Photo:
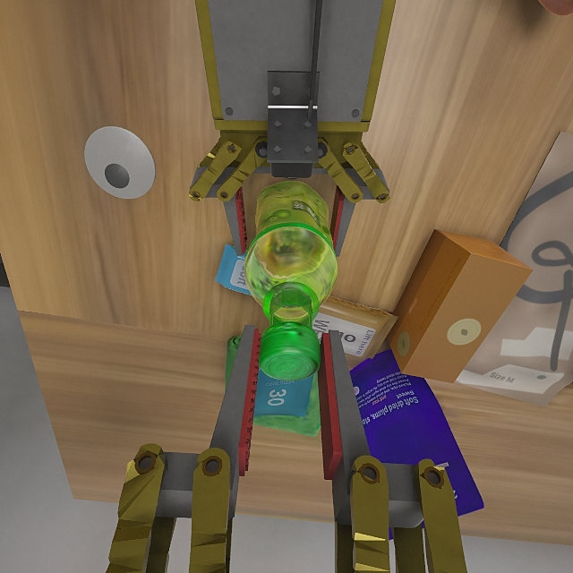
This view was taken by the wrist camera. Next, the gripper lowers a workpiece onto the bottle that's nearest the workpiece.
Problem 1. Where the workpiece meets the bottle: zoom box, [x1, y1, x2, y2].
[220, 280, 330, 390]
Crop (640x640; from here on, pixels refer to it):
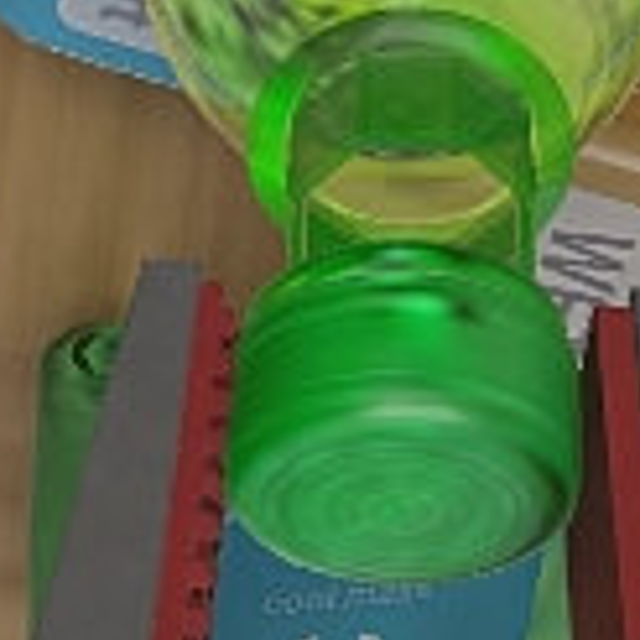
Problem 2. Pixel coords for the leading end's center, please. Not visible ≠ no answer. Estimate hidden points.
(404, 334)
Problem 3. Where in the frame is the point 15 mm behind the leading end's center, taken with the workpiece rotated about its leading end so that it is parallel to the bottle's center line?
(405, 454)
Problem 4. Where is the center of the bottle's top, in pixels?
(411, 237)
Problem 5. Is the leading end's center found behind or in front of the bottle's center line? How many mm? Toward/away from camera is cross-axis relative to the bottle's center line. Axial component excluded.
Behind, 2.1 mm
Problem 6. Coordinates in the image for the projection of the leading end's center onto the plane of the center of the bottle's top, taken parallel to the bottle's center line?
(404, 256)
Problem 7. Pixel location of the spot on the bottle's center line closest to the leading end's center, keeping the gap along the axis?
(412, 315)
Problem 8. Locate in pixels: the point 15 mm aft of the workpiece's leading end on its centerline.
(401, 489)
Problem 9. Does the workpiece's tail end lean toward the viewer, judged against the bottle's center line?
No
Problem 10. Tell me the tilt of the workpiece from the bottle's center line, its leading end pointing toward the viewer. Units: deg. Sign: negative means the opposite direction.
16.8
